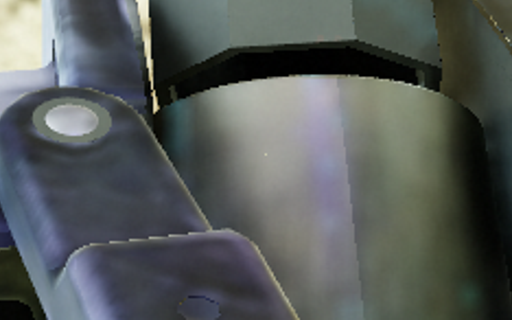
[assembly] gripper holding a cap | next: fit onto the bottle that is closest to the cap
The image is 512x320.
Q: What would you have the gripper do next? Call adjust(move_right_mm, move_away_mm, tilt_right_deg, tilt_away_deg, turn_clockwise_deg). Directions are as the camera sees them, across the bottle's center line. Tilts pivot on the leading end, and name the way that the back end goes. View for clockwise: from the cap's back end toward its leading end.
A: adjust(0.1, -3.2, 0, 2, 0)
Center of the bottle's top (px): [296, 99]
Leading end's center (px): [300, 147]
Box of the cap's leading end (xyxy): [122, 73, 484, 209]
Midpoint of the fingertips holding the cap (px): [262, 11]
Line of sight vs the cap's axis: 68°
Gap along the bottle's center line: 3.3 mm
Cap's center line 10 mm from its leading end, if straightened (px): [311, 257]
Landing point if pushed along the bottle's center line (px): [296, 112]
